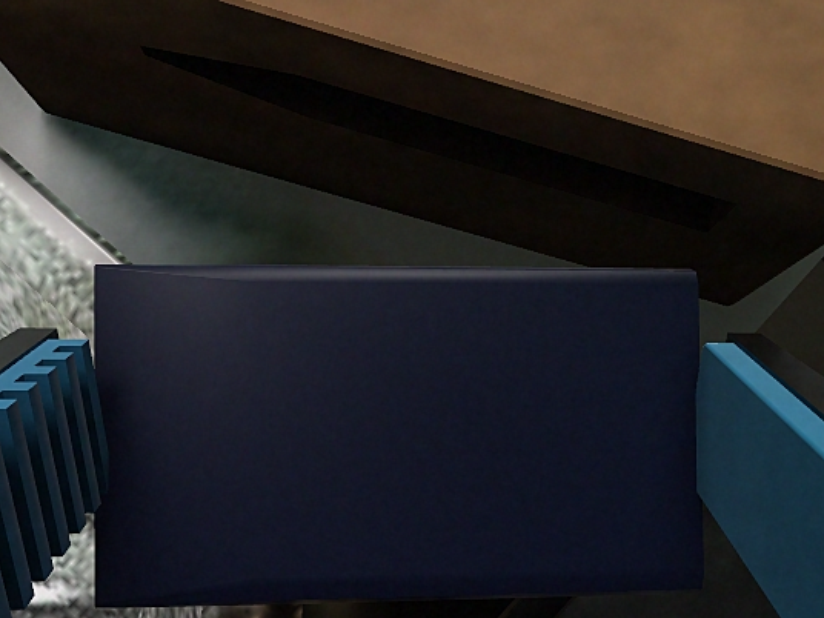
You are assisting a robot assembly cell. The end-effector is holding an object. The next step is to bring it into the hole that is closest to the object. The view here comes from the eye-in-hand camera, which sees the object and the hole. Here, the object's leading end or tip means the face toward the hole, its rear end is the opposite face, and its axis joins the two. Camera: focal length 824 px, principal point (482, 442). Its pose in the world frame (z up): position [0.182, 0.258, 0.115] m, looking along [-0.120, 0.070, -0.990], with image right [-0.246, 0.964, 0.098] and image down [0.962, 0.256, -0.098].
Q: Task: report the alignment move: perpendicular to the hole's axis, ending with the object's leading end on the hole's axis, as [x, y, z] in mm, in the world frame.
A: [0.0, 0.1, -0.9]

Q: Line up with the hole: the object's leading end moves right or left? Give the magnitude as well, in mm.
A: right, 0.1 mm

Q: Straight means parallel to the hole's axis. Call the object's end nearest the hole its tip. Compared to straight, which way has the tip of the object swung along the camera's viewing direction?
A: Toward the camera

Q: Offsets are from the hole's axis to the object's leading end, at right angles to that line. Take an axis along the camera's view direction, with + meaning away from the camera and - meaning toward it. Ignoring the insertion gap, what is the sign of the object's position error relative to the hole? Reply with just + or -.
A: -

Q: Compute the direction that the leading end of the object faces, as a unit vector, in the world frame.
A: [-0.96, -0.27, 0.07]

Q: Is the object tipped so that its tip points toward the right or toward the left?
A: Its tip points toward the left.

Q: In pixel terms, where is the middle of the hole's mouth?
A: (439, 136)

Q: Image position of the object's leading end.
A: (402, 267)

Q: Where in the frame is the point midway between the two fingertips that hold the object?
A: (403, 409)

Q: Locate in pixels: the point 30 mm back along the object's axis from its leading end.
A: (404, 544)

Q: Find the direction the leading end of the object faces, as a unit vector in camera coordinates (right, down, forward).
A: [-0.01, -1.00, 0.02]

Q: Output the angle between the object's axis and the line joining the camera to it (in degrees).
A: 77°

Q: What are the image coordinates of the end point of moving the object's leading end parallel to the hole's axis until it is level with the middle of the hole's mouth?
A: (439, 133)

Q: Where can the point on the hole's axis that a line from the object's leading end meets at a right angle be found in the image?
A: (402, 270)

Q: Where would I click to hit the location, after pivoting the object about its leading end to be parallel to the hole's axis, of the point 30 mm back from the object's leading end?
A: (327, 536)
